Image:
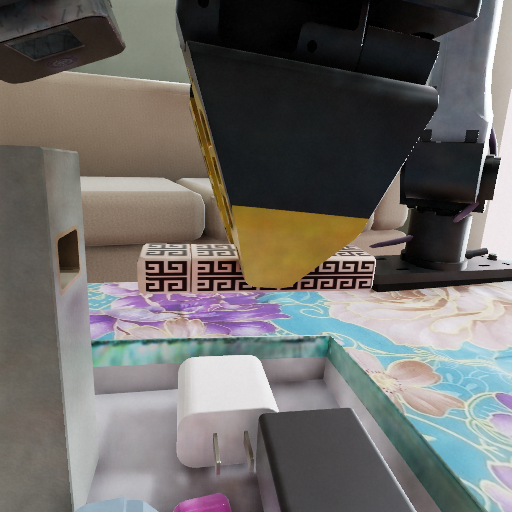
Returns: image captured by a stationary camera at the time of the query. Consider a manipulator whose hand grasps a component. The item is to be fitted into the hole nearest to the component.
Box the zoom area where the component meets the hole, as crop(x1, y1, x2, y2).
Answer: crop(0, 160, 260, 420)
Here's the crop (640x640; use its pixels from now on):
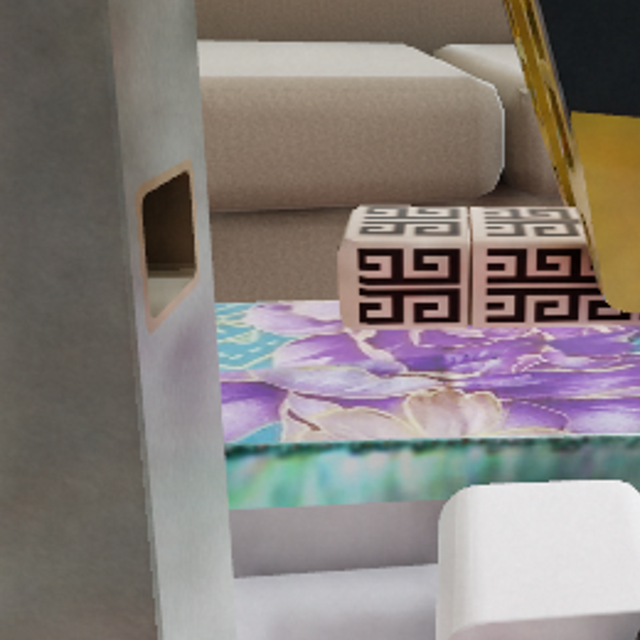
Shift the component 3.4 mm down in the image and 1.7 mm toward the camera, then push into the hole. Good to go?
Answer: No. That move goes the wrong way. Turn the component 3 deg clockwise, as seen from its back end. Shift the component 3.4 mm up in the image and 1.7 mm toward the camera. Then guide it straight in.
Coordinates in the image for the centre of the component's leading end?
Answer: (344, 264)
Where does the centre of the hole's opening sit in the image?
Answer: (171, 239)
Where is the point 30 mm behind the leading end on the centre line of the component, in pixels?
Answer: (565, 263)
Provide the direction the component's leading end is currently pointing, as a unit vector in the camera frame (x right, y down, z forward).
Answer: [-0.98, 0.00, -0.19]
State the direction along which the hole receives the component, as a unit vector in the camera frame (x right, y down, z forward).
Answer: [-0.98, 0.01, -0.19]
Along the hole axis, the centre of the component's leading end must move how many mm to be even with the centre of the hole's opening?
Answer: 21.3 mm
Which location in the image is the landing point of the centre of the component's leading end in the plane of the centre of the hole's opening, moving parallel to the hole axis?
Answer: (175, 266)
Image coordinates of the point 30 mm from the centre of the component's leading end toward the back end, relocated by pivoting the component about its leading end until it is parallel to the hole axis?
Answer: (565, 262)
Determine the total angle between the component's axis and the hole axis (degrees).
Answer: 0 deg
